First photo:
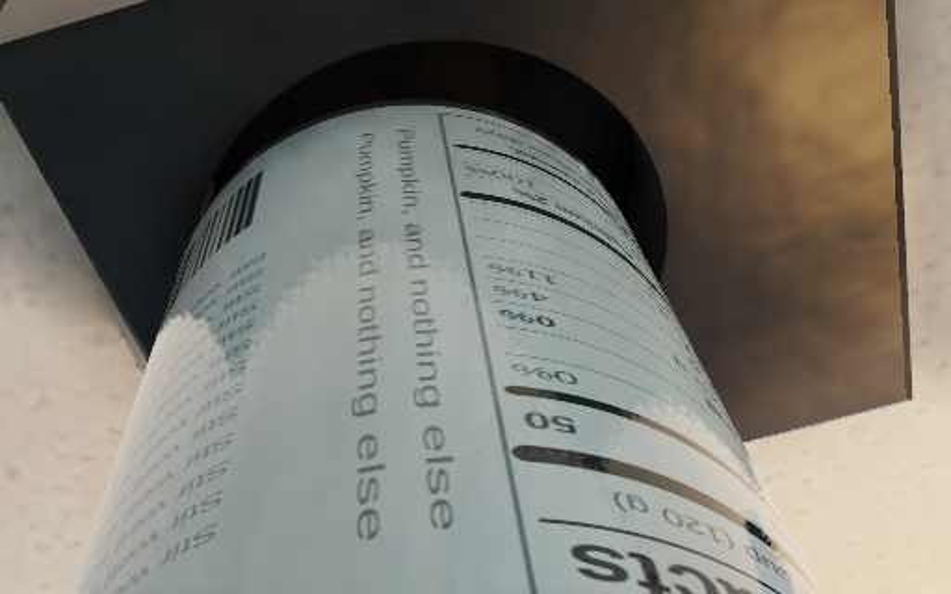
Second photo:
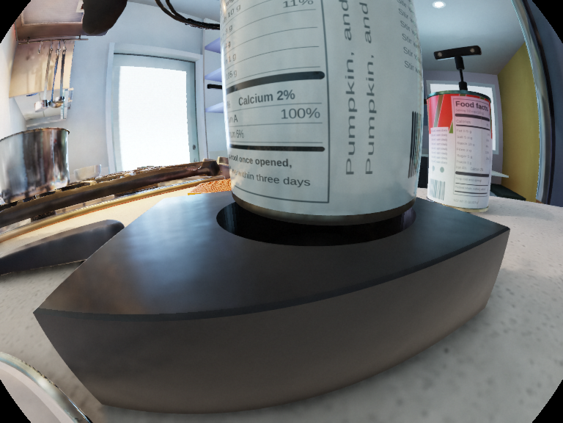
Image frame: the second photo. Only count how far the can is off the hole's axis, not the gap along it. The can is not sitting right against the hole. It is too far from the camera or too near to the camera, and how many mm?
Too far from the camera, by 7.7 mm.
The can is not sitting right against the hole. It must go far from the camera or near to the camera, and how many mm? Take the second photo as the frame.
Near to the camera, by 7.7 mm.
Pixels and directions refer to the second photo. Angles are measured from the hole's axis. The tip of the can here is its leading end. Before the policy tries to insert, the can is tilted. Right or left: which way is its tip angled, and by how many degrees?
Left, 2 degrees
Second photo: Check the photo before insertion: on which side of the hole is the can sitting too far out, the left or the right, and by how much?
The right, 3.3 mm
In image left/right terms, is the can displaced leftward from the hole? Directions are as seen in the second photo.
No
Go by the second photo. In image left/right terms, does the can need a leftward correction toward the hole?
Yes
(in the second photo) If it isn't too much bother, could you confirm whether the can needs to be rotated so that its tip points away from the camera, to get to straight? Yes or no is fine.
No
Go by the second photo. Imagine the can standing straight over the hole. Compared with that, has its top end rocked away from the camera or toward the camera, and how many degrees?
Toward the camera, 8 degrees.
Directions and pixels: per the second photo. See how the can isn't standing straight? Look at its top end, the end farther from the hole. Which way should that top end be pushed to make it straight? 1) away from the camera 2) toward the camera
1
